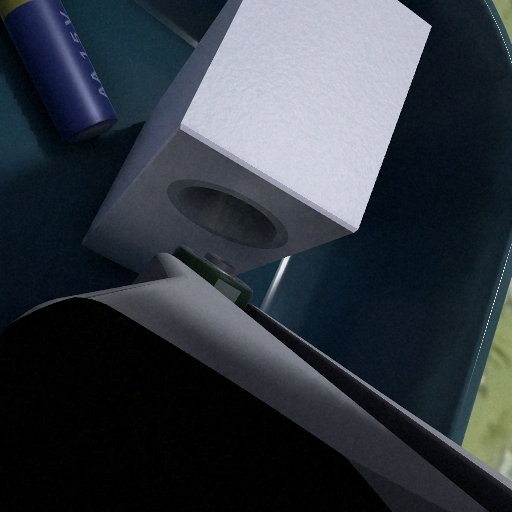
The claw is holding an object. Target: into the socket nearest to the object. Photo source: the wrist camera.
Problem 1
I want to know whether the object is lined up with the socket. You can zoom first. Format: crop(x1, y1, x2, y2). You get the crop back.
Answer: crop(130, 160, 340, 370)
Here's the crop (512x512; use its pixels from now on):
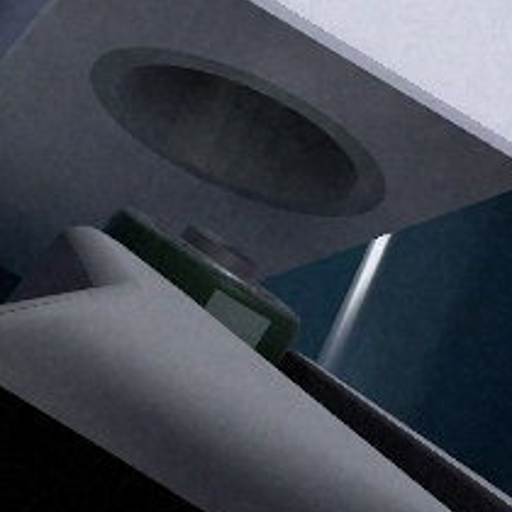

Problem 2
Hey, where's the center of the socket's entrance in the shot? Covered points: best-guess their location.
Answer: [236, 138]

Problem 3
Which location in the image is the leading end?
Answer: [225, 242]

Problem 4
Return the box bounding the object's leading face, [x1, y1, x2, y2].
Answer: [140, 187, 309, 297]

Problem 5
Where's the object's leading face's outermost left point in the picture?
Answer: [140, 187]

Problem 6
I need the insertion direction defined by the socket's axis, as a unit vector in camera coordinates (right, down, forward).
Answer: [0.37, -0.87, 0.33]

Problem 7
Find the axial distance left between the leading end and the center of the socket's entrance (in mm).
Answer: 7

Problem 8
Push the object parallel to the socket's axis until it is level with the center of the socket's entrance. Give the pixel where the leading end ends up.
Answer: [265, 152]

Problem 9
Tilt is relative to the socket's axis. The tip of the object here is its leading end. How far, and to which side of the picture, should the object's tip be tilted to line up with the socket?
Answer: 9° to the left

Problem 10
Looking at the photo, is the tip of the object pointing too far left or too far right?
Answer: It's pointing too far right.

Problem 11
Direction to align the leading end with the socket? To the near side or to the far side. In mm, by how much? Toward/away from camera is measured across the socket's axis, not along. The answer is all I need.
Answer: 0 mm

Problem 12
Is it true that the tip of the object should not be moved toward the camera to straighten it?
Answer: Yes

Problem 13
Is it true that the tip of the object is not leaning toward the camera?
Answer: No
